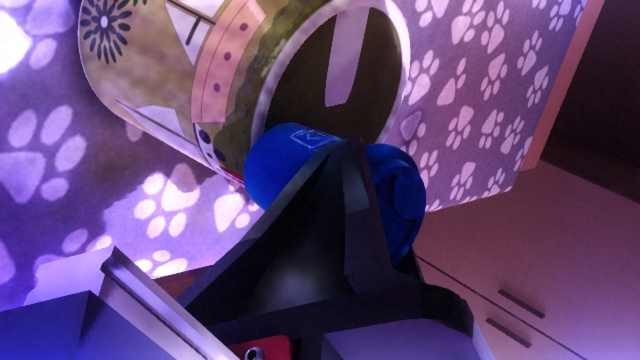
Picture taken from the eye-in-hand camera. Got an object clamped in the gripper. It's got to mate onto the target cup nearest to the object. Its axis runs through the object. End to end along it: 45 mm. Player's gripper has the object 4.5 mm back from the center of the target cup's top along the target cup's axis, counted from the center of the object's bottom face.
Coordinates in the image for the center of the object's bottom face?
(278, 164)
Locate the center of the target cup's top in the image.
(337, 104)
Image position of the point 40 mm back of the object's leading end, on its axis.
(370, 217)
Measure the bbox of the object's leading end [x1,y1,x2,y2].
[240, 121, 313, 205]
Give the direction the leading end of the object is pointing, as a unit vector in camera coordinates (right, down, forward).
[-0.64, -0.36, 0.68]
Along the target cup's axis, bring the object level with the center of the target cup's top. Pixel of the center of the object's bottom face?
(268, 158)
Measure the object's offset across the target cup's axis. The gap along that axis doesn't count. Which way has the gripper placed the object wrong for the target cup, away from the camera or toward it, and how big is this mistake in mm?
Toward the camera, 18 mm.
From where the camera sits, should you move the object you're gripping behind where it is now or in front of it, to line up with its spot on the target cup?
Behind
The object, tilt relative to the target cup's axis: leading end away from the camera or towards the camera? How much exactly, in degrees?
away, 8.2°
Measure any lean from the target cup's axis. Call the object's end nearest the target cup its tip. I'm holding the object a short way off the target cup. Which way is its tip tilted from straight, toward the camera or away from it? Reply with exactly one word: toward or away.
away
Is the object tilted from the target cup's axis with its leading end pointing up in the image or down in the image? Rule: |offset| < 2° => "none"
none
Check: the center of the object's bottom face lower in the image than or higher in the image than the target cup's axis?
lower
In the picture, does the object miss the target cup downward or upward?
It misses downward in the picture.
